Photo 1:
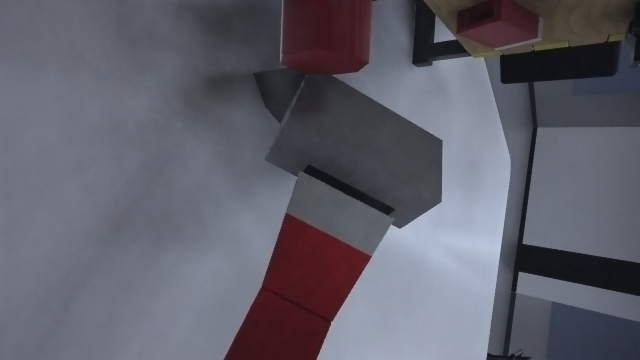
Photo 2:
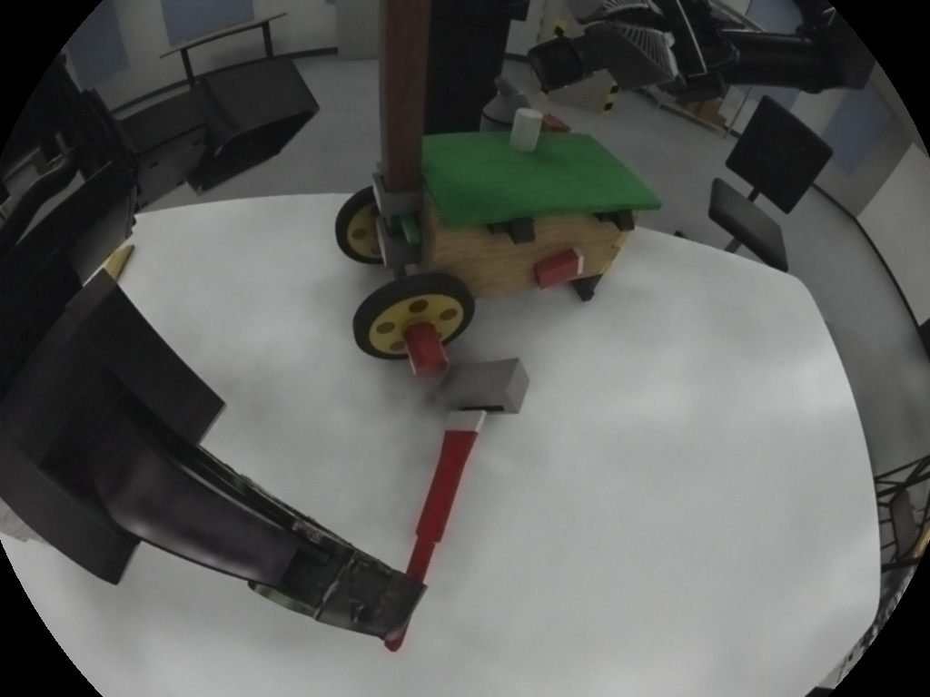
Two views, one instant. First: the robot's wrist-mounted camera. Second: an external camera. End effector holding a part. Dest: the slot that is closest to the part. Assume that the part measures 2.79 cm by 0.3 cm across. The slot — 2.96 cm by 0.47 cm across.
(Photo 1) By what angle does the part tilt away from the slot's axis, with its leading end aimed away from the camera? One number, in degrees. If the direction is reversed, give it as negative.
-14
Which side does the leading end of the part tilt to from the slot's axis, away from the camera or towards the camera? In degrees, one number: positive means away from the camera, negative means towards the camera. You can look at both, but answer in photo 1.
-14
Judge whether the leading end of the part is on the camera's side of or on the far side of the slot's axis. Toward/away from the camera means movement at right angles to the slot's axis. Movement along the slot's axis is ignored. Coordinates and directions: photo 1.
camera's side
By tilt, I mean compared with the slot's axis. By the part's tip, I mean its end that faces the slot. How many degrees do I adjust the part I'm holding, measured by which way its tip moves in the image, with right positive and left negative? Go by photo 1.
-11°
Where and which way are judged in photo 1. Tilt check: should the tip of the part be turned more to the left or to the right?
left
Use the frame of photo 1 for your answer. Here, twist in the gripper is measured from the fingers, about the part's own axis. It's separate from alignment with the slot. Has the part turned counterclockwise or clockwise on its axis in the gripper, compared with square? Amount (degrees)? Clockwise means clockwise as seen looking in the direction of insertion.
counterclockwise, 8°
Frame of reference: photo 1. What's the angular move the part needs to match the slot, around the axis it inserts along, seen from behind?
10 degrees clockwise
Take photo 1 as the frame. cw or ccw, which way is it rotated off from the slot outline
ccw
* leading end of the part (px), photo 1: (346, 196)
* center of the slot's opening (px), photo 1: (349, 191)
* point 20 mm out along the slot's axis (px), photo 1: (335, 250)
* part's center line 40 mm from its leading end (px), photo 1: (275, 348)
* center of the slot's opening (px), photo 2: (481, 409)
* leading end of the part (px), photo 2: (467, 411)
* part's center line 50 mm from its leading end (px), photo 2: (440, 497)
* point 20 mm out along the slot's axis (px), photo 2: (469, 436)
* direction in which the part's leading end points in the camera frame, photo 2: [0.28, -0.84, 0.46]
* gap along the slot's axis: 7 mm
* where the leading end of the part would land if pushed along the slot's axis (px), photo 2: (471, 402)
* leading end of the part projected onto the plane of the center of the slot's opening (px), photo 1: (351, 175)
